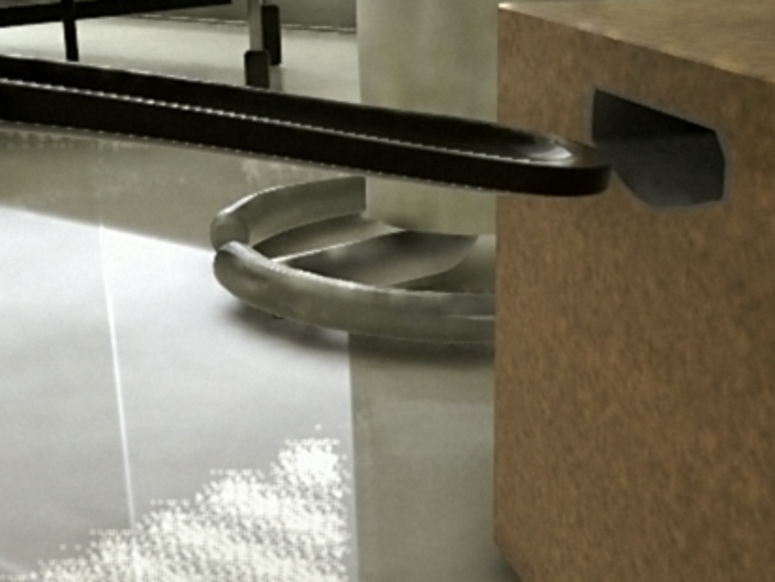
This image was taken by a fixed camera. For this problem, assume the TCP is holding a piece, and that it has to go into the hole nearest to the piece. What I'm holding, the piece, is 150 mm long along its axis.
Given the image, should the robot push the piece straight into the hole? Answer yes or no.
No. Tilt the piece's back end 8° down in the image, pivoting on its leading end. Then guide it straight in.
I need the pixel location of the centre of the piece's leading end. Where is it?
(599, 164)
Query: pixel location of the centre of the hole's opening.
(650, 156)
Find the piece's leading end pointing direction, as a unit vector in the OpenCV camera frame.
[0.95, 0.01, 0.30]
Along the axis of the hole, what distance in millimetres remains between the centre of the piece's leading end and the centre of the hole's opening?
5.5 mm
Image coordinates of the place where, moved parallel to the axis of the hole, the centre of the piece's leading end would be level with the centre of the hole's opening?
(655, 160)
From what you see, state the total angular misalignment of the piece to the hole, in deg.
8
